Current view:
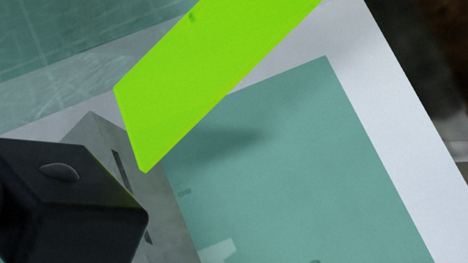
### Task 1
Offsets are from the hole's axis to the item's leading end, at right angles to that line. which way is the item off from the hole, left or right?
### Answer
left

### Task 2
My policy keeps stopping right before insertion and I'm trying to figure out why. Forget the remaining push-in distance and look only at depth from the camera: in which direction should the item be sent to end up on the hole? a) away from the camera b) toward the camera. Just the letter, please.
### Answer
b

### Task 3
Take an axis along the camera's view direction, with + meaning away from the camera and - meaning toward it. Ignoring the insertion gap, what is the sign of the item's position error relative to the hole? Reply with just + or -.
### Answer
+

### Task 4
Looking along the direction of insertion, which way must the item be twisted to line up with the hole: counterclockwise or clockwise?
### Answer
counterclockwise
